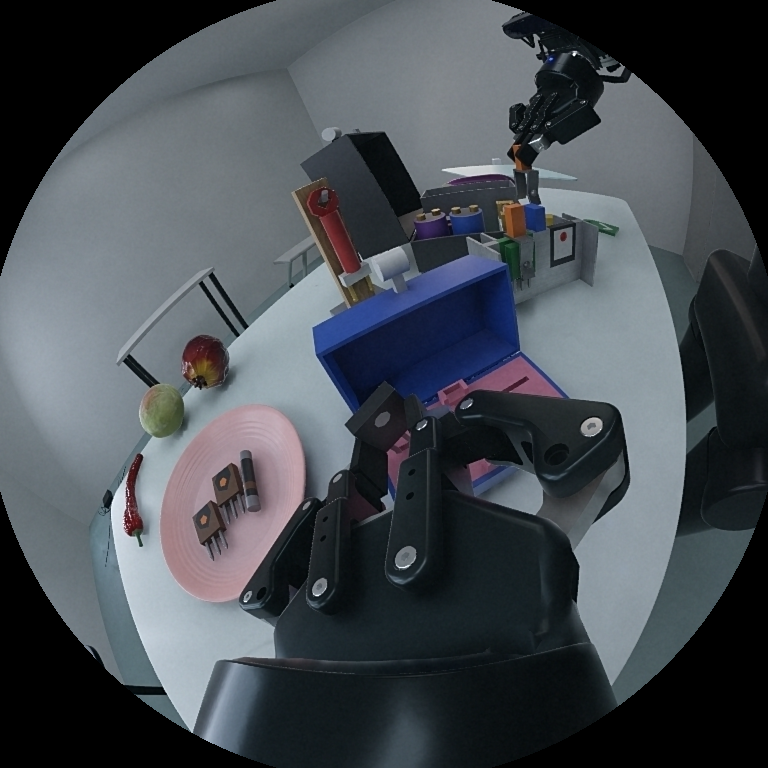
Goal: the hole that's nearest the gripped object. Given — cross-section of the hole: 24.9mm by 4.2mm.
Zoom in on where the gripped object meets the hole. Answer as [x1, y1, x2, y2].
[330, 350, 460, 480]
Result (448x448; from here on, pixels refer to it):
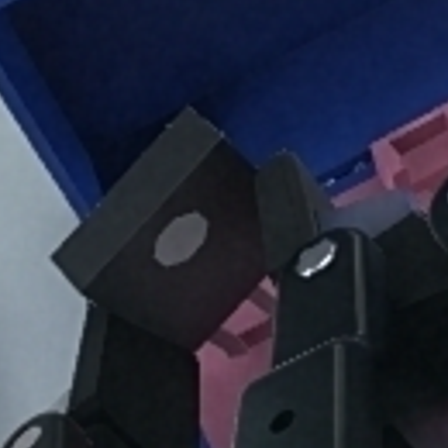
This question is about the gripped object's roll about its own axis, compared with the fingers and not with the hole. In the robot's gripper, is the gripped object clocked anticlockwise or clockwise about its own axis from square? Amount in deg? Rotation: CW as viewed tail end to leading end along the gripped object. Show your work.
Across its leading end, its midline runs from [242, 355] to [320, 270]
Square in the fingers, that would run from [233, 342] to [330, 283]
So it's rolled about 18° anticlockwise
So: 18° anticlockwise
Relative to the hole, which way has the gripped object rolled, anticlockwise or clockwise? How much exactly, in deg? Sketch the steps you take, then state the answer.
Across its leading end, its midline runs from [242, 355] to [320, 270]
Matched to the hole, that would run from [234, 344] to [329, 281]
So it's rolled about 16° anticlockwise
So: 16° anticlockwise
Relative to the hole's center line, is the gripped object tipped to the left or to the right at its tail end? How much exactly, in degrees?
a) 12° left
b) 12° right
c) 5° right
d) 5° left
a
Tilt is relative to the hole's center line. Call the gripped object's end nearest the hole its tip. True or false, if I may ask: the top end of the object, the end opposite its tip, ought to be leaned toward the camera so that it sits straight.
False
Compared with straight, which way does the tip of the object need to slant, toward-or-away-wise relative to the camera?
Toward the camera
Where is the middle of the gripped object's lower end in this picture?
[281, 313]
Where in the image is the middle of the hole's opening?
[280, 322]
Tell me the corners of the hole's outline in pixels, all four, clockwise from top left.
[219, 343], [333, 284], [342, 300], [226, 360]
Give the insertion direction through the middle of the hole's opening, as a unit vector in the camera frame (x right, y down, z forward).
[0.31, 0.63, 0.71]
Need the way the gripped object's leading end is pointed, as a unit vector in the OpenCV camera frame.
[0.47, 0.47, 0.75]
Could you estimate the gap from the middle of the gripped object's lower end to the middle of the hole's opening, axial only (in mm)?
5.4
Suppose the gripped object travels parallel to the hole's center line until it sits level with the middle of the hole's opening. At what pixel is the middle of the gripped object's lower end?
[287, 326]
